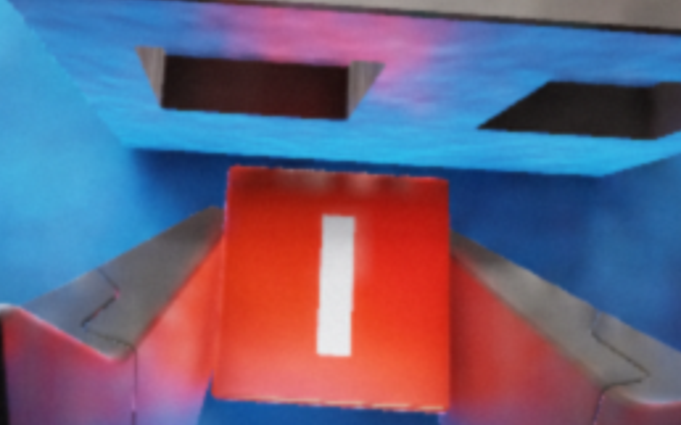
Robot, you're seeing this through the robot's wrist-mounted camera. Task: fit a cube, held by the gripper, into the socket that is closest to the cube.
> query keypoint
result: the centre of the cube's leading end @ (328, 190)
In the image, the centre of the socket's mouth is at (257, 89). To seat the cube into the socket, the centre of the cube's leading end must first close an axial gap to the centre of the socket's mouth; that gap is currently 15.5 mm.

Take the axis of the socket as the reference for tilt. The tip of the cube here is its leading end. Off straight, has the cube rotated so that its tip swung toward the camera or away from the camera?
Away from the camera
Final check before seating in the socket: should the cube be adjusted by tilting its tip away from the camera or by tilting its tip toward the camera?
It should be adjusted by tilting its tip 2° toward the camera.
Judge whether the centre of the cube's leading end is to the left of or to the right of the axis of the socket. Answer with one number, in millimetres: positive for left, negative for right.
-11.9
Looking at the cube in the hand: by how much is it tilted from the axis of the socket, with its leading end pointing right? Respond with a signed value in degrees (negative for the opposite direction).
0
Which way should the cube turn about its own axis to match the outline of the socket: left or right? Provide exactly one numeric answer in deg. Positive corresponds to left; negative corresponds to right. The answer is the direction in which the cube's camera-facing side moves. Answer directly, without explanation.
-2
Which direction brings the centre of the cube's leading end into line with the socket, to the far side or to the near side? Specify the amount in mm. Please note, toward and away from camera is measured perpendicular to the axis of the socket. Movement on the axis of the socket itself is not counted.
0.4 mm to the near side
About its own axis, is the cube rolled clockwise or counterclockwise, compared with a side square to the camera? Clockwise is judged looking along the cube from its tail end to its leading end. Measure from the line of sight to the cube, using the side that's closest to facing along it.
clockwise
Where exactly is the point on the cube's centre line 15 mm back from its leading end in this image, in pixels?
(324, 288)
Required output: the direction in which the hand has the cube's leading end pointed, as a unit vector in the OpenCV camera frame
[0.06, -0.97, 0.23]
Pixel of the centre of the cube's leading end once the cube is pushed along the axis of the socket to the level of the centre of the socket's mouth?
(332, 93)
